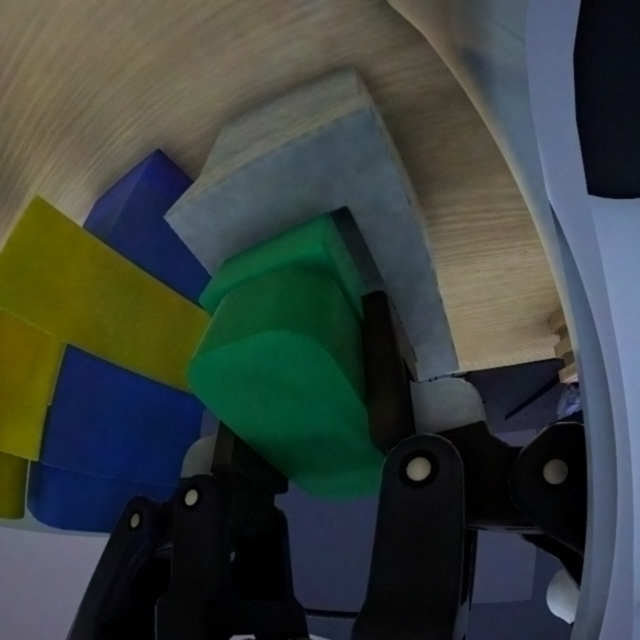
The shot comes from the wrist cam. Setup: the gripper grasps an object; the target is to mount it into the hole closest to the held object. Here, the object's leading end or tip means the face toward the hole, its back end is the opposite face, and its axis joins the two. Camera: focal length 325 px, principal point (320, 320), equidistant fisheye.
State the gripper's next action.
Swing the object's back end 3 degrees right and 7 degrees to the far side, pivoting on its leading end. Move the object 4.0 mm right. Then slide it straight in.

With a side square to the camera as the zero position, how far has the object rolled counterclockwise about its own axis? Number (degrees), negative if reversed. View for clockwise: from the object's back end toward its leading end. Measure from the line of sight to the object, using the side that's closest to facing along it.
+29

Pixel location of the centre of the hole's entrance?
(340, 317)

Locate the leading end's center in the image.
(326, 328)

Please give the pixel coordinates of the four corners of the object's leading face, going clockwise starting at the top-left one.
(222, 261), (328, 210), (408, 381), (325, 404)

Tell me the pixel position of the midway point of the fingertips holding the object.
(322, 341)

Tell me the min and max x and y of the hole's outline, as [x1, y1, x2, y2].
[232, 204, 418, 385]

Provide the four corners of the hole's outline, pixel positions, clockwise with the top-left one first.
(232, 257), (347, 204), (418, 362), (334, 385)

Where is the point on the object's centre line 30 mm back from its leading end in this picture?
(319, 412)

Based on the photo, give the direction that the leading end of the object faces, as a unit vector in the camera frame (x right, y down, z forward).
[0.07, -0.60, 0.80]

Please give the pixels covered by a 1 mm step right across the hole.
3.3

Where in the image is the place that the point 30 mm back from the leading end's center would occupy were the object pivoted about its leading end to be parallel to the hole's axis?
(326, 421)

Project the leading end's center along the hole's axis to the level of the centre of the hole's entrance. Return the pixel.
(326, 317)

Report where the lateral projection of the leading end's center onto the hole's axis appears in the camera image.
(340, 328)
